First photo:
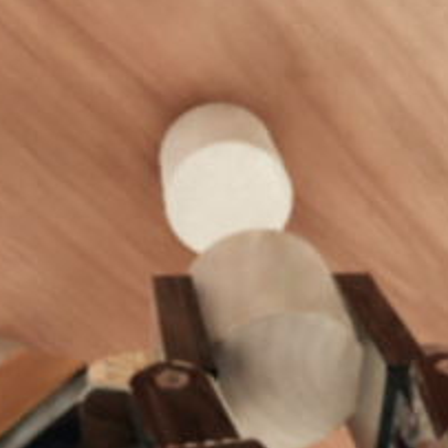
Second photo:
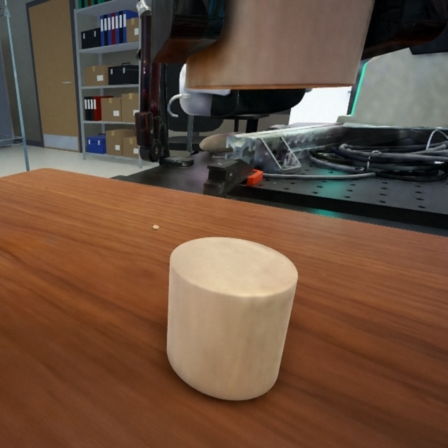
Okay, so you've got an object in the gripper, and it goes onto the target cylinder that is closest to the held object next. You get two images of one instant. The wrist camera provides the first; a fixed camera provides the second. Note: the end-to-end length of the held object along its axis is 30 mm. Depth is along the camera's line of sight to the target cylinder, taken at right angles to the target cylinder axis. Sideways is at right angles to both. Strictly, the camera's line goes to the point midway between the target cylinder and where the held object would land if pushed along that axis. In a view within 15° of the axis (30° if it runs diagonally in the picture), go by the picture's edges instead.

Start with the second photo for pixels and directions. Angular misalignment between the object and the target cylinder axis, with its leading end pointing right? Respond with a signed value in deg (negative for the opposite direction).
-1
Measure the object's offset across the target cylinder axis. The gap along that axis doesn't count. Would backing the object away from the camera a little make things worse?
No
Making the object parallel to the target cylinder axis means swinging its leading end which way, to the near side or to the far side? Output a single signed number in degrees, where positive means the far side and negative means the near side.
0
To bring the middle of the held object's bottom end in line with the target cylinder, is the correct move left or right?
left
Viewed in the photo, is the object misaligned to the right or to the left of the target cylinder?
Right
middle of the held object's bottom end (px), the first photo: (255, 295)
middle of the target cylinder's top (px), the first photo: (229, 202)
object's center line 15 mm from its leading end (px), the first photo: (268, 337)
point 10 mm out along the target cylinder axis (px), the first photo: (234, 220)
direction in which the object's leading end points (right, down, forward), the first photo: [-0.05, -0.32, 0.94]
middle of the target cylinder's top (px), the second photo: (230, 260)
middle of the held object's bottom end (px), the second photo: (262, 87)
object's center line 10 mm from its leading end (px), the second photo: (271, 26)
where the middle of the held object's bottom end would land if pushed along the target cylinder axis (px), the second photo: (239, 266)
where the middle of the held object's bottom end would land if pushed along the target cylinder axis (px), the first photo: (233, 213)
